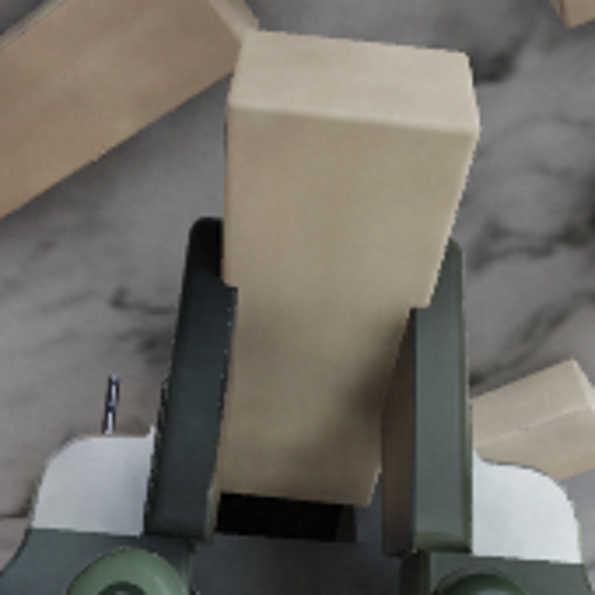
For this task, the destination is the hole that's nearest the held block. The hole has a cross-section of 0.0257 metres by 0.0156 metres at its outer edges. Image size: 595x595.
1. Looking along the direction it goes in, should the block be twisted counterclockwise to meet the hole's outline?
Yes.
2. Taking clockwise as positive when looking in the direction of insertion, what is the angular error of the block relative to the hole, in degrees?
2.4°
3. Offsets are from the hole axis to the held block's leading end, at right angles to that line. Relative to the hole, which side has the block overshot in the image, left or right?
Right
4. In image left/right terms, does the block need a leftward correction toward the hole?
Yes
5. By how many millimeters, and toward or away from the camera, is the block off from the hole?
2.8 mm away from the camera.
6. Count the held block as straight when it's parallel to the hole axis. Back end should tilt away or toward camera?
away
